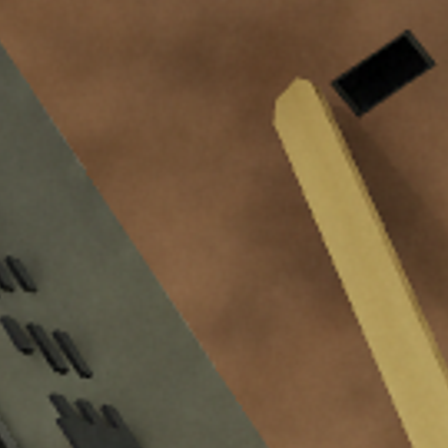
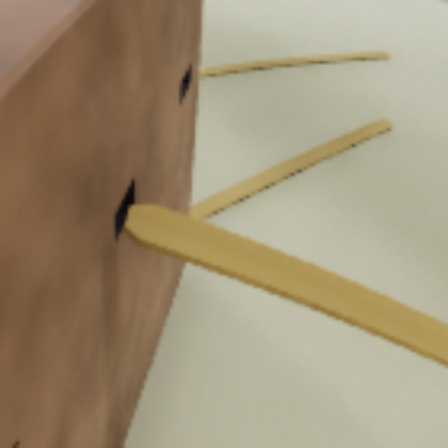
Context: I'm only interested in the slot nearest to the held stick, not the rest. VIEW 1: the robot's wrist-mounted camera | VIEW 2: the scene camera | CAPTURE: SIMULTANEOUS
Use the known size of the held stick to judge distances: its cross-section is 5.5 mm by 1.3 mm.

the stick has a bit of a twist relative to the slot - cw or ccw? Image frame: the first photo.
ccw

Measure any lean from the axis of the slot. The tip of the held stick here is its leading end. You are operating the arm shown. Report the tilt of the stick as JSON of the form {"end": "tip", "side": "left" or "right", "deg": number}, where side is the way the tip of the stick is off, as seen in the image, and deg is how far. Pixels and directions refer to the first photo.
{"end": "tip", "side": "left", "deg": 14}

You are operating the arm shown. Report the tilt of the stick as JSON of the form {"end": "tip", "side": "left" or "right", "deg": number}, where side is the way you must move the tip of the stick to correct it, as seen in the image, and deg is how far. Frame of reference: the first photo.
{"end": "tip", "side": "right", "deg": 14}

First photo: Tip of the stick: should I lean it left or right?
Right.

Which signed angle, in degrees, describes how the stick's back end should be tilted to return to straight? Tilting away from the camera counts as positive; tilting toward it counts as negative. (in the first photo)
-10°

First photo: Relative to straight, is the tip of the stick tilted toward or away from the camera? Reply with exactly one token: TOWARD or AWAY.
TOWARD

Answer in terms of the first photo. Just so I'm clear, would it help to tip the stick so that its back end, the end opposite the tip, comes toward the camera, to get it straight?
Yes

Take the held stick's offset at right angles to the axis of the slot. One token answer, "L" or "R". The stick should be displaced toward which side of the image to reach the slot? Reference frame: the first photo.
R

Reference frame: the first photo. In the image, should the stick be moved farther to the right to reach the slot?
Yes

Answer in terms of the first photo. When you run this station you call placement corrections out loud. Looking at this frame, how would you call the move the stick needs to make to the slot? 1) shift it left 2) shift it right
2
